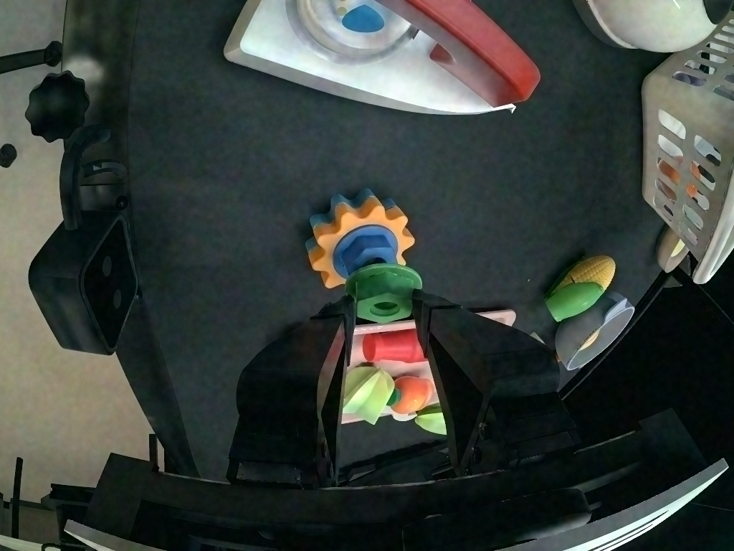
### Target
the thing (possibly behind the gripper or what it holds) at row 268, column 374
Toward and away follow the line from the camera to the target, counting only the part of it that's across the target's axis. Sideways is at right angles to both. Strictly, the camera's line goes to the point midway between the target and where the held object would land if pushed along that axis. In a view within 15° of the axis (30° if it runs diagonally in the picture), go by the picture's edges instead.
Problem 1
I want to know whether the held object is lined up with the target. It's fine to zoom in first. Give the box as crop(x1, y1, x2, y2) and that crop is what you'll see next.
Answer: crop(330, 220, 470, 360)
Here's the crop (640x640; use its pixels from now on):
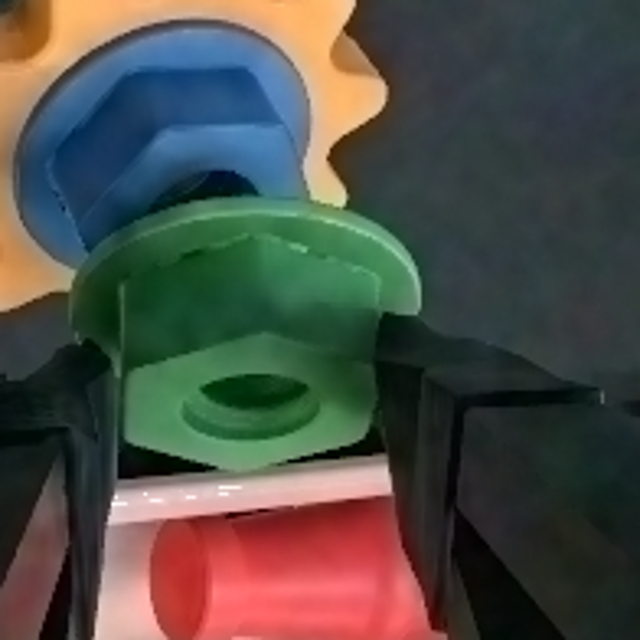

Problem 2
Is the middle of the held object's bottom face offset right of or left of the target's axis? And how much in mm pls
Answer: 0.2 mm right

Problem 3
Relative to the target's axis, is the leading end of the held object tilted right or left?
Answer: Right

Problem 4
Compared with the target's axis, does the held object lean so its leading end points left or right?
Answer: Right

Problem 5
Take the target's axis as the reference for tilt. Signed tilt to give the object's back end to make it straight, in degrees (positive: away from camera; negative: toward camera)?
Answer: -6°
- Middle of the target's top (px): (201, 221)
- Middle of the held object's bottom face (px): (244, 297)
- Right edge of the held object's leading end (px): (415, 262)
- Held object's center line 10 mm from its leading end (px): (249, 386)
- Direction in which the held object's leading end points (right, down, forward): [-0.02, -0.82, 0.56]
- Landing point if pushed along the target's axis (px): (202, 218)
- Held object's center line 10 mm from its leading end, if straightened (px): (282, 367)
